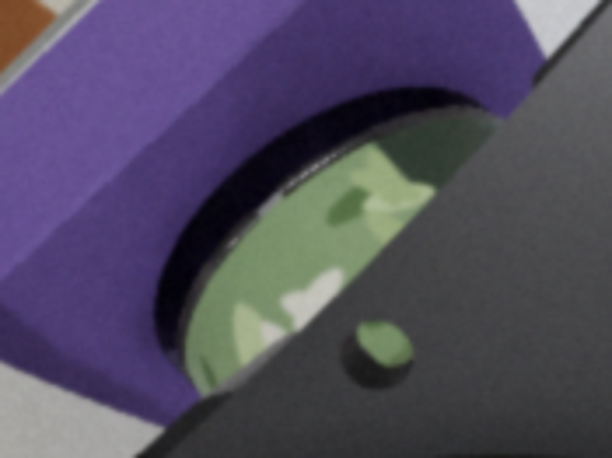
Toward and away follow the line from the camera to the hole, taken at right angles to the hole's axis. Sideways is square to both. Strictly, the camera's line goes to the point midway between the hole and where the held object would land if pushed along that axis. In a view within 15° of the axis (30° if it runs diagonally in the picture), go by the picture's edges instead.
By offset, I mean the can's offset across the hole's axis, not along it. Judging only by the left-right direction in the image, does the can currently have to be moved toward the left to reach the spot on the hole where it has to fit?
Yes

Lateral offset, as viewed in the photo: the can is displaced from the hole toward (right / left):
Right

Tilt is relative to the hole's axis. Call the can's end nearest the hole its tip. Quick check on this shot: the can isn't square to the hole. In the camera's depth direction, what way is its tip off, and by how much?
Toward the camera, 4°
